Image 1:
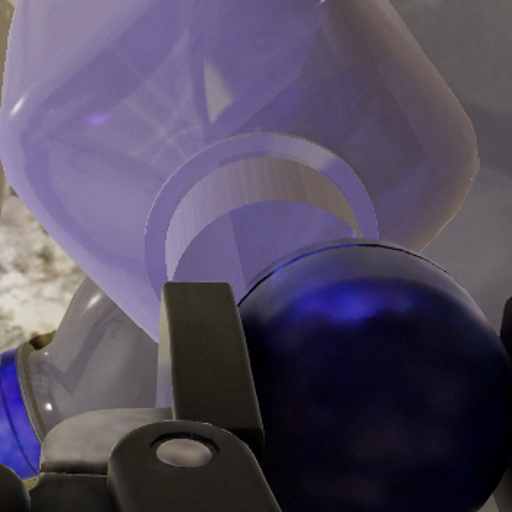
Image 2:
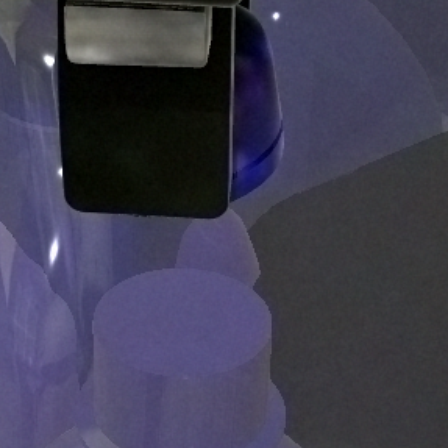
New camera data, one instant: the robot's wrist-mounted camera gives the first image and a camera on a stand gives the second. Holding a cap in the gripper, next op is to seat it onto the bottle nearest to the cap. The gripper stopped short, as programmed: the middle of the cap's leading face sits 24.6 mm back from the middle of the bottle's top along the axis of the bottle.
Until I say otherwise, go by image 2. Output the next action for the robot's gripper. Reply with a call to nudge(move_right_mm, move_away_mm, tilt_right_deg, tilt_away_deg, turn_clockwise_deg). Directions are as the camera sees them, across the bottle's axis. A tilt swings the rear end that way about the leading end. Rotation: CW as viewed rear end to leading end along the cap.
nudge(1.9, -5.6, 8, 1, 0)
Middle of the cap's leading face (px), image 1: [348, 371]
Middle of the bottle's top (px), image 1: [273, 297]
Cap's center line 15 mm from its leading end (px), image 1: [369, 418]
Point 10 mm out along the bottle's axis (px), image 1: [282, 331]
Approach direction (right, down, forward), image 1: [0.01, -0.44, 0.90]
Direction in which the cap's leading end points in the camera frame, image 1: [0.02, -0.31, 0.95]
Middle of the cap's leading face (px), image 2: [175, 155]
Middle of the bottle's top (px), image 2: [182, 320]
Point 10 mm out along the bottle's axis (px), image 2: [184, 263]
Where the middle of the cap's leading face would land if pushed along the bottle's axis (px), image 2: [170, 296]
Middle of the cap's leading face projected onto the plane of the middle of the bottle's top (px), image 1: [318, 282]
